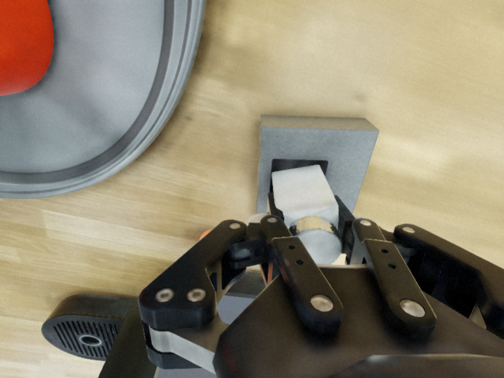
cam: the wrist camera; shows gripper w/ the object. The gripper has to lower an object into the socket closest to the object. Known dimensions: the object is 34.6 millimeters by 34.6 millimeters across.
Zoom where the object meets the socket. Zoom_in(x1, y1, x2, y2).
zoom_in(210, 120, 370, 280)
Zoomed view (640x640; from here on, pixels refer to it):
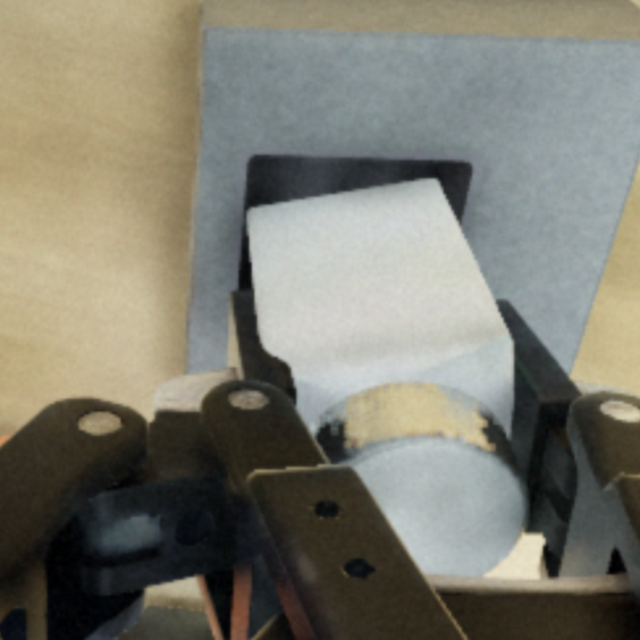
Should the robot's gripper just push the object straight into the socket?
No. Twist the object 12.9° clockwise, as seen from its rear end. Move the object 2.3 mm toward the viewer. Then slide it straight in.
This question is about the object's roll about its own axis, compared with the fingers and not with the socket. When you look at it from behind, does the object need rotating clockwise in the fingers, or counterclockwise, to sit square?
clockwise
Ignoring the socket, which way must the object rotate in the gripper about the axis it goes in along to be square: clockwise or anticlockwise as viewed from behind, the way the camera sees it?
clockwise
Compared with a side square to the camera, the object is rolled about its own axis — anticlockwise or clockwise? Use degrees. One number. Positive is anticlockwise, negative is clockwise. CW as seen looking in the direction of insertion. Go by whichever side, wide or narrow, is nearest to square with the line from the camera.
-6.3
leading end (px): [349, 270]
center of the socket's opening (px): [347, 253]
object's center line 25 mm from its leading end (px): [370, 349]
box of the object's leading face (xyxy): [245, 174, 446, 355]
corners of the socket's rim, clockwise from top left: [248, 154], [474, 161], [434, 342], [233, 335]
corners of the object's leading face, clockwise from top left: [245, 206], [437, 174], [446, 329], [272, 355]
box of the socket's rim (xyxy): [233, 154, 474, 342]
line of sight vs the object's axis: 33.2°
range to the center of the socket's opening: 19.1 cm
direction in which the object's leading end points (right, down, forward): [0.02, -0.54, 0.84]
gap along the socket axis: 2.2 mm
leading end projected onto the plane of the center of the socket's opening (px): [348, 264]
